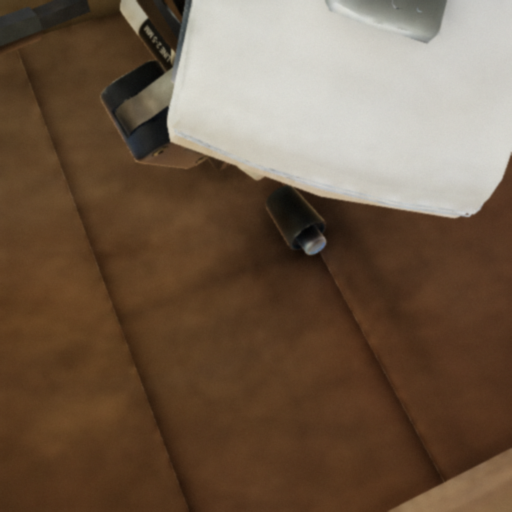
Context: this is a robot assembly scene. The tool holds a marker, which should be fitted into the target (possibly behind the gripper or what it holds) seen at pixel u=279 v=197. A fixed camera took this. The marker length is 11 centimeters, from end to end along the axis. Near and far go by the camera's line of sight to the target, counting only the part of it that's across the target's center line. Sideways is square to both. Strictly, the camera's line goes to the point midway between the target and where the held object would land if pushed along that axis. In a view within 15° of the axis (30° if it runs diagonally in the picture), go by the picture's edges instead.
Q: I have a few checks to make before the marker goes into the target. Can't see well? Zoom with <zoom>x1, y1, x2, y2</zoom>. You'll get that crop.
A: <zoom>230, 140, 330, 240</zoom>
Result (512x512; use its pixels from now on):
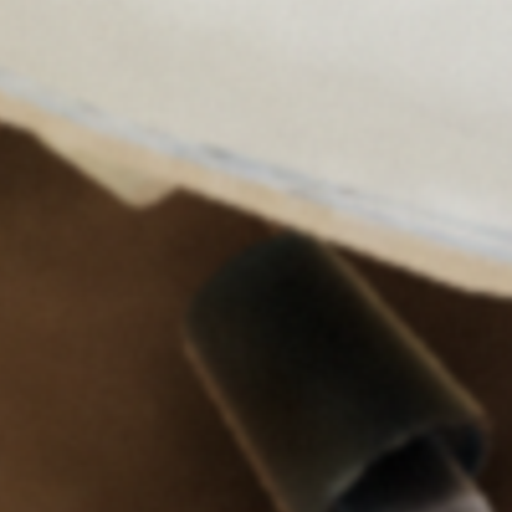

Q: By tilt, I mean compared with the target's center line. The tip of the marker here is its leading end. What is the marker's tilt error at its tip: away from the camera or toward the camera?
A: The tip is off by 12.8° away from the camera.

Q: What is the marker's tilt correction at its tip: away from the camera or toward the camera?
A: The tip needs 12.8° toward the camera.

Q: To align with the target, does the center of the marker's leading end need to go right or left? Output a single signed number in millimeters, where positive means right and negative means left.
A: 0.0

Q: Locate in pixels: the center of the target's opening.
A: [254, 294]

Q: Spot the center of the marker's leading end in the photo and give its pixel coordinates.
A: [168, 178]

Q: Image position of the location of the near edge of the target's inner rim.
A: [231, 262]

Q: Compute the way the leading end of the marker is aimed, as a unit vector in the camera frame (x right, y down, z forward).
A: [0.56, 0.80, -0.21]

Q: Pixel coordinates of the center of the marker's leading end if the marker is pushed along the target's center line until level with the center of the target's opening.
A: [254, 293]
